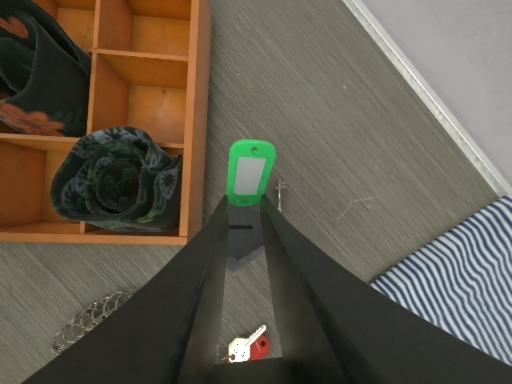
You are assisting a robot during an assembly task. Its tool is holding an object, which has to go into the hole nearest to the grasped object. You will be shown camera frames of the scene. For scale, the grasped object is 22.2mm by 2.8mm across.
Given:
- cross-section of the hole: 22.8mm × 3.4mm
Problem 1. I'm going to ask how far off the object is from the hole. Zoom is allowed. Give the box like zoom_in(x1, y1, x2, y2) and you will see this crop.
zoom_in(170, 120, 300, 250)
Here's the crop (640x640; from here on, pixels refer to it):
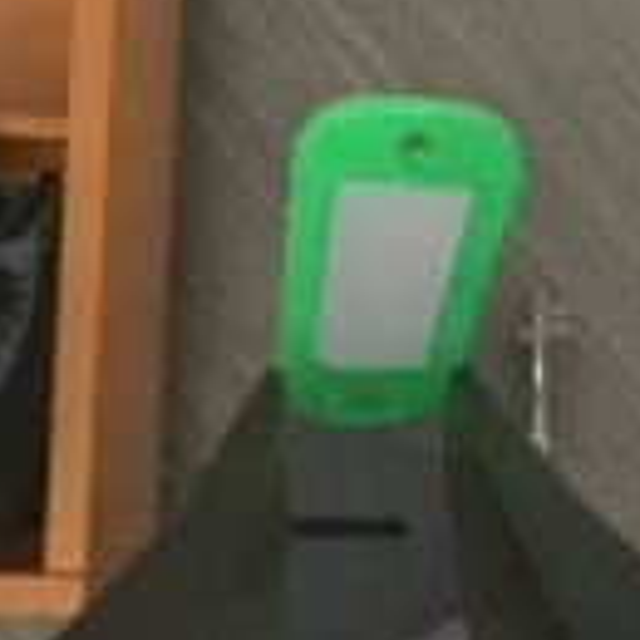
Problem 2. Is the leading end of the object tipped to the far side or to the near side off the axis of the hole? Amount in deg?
2 degrees to the near side
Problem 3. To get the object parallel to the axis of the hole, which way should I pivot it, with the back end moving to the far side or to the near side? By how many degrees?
2 degrees to the near side
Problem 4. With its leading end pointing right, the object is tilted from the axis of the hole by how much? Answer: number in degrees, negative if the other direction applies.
-1
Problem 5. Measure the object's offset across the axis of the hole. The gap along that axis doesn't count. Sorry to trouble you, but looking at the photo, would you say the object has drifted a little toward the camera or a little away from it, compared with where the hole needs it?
away
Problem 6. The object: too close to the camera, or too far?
Too far
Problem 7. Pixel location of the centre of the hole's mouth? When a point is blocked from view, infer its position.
[333, 527]
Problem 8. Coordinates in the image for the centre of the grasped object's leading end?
[357, 419]
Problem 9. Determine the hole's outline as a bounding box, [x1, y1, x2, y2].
[258, 516, 405, 537]
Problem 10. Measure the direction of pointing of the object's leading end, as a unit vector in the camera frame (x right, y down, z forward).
[-0.17, 0.63, 0.76]
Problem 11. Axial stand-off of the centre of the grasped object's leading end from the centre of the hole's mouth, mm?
26 mm
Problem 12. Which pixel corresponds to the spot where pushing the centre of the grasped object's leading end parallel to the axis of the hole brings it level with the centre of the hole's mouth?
[340, 511]
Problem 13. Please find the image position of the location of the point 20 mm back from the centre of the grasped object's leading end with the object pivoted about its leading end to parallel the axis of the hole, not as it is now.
[375, 324]
